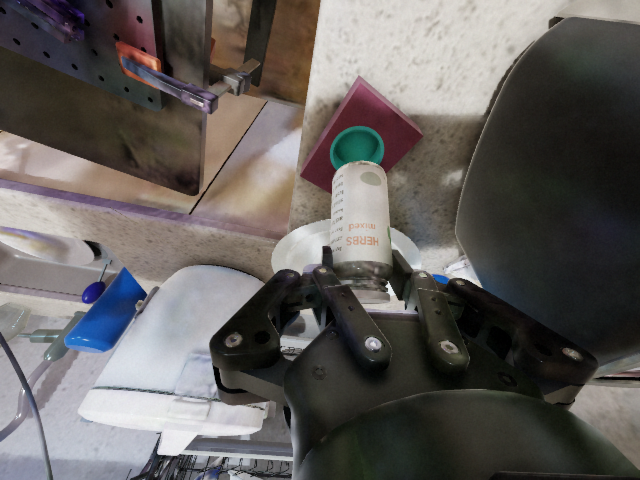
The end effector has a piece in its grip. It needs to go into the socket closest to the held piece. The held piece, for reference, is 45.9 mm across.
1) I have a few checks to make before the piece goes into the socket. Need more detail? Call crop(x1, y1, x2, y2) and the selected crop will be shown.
crop(210, 80, 490, 360)
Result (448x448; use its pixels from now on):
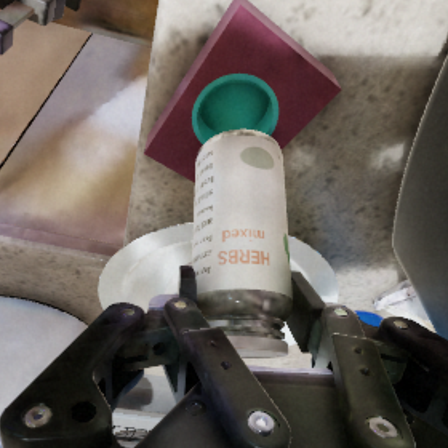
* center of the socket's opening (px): (234, 118)
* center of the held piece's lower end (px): (238, 155)
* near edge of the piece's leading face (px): (234, 127)
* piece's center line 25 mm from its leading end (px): (238, 194)
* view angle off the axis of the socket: 27°
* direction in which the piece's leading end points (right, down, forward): [0.05, -0.93, 0.36]
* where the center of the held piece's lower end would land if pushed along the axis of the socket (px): (235, 119)

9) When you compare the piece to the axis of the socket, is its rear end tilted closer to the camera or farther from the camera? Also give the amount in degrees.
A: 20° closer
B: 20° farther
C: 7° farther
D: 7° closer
B

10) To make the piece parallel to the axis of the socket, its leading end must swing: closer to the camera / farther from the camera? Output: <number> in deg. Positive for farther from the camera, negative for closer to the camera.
20

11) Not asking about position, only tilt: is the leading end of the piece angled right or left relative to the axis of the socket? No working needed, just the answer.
right

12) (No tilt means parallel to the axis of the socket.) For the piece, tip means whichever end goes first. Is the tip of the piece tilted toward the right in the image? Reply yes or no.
yes
